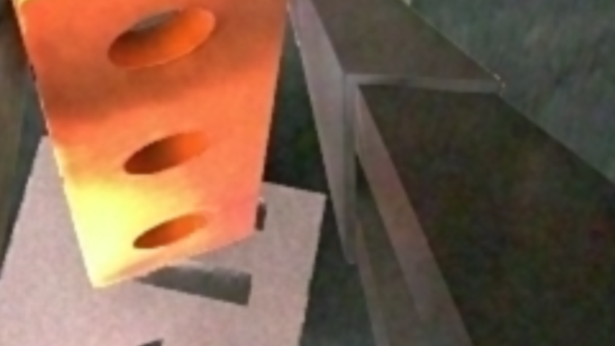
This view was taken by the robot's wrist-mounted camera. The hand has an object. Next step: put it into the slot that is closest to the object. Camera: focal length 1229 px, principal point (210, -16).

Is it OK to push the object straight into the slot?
Not yet. Roll the object 32 deg clockwise, as seen from its back end. Then push it straight in.
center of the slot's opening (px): (170, 272)
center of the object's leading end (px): (170, 249)
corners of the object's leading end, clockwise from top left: (86, 263), (242, 209), (252, 235), (95, 290)
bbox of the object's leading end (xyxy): [86, 209, 252, 290]
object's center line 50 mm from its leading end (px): (165, 147)
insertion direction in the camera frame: [0.00, 0.47, 0.88]
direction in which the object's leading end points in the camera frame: [-0.02, 0.48, 0.88]
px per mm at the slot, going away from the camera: 5.2
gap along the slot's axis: 16.7 mm
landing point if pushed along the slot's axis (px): (172, 274)
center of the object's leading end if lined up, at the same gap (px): (167, 247)
